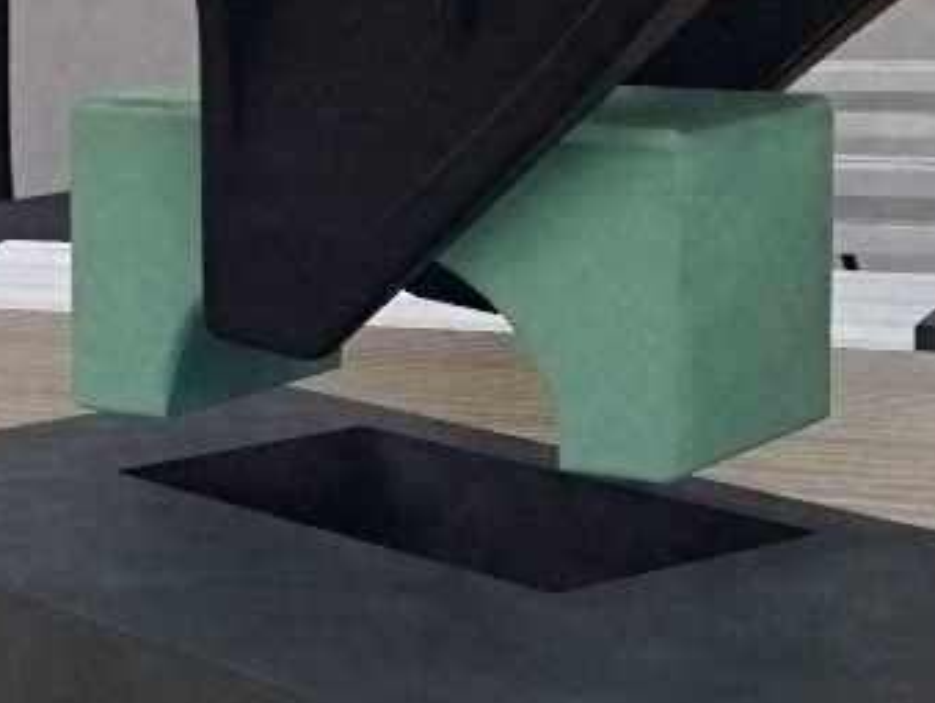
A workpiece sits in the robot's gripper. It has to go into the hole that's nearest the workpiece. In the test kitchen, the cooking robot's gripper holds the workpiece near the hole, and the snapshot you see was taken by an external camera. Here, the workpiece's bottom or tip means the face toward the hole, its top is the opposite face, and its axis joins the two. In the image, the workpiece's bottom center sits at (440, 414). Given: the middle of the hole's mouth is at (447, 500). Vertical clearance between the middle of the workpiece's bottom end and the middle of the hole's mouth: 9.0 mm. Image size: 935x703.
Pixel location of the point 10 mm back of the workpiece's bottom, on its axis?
(440, 304)

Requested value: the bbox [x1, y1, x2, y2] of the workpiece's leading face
[68, 356, 833, 487]

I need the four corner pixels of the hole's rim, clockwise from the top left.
(112, 471), (361, 425), (823, 532), (554, 594)

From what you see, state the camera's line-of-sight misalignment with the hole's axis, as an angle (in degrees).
77°

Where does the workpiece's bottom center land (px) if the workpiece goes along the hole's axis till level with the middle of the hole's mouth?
(442, 512)

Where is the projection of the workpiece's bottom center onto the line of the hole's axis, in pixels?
(445, 403)

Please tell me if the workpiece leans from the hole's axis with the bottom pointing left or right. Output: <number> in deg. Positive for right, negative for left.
-1

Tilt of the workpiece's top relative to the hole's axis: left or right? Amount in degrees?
Right, 1°

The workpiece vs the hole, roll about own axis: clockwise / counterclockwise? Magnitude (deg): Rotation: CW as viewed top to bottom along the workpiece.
Counterclockwise, 18°

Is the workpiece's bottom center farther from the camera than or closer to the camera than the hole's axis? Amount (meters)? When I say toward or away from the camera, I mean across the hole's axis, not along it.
Closer, 0.005 m
